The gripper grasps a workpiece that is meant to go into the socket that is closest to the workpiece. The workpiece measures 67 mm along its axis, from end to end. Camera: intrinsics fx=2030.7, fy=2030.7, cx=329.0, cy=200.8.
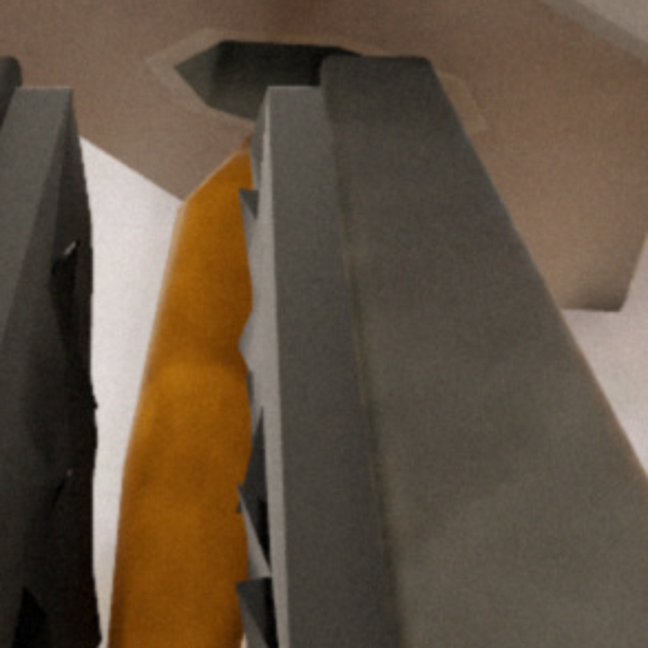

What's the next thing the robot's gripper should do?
Swing the workpiece's tail end 9.9 degrees away from the camera, pivoting on its leading end. Move the workpiece 2.1 mm right and 3.6 mm towards the camera. Then slide it straight in.
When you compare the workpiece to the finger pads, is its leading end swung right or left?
Right
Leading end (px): [265, 121]
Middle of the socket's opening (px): [317, 94]
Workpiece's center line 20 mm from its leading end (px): [189, 551]
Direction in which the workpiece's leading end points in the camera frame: [0.14, -0.89, 0.44]
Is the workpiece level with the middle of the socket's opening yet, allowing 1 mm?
Yes
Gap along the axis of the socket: 0.4 mm
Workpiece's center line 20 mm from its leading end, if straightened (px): [186, 567]
